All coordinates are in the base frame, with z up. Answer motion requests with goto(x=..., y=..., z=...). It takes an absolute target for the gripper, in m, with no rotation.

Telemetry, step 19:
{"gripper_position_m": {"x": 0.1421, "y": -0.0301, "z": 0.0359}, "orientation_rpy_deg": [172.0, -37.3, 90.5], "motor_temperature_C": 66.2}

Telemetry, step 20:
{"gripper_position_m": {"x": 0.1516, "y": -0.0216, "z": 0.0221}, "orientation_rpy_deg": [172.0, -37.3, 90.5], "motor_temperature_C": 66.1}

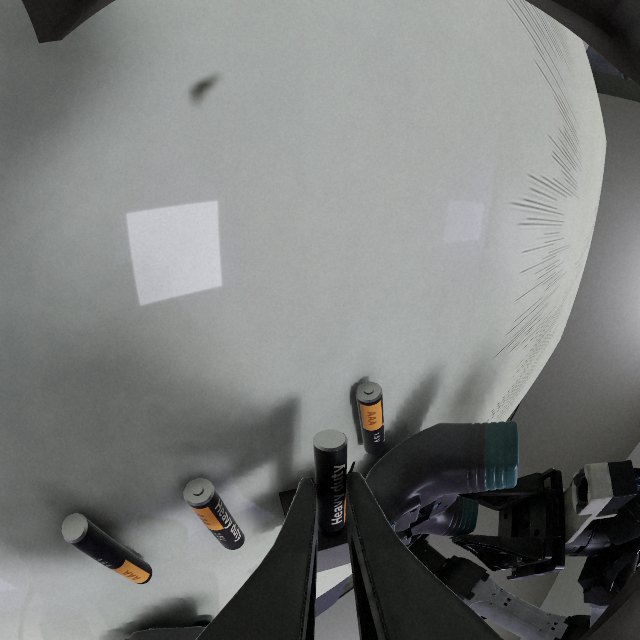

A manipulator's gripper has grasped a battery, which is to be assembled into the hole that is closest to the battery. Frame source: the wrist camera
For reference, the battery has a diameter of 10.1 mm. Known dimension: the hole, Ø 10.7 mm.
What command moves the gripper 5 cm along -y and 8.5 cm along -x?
goto(x=0.0666, y=-0.0716, z=0.0221)
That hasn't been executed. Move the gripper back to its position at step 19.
goto(x=0.1421, y=-0.0301, z=0.0359)
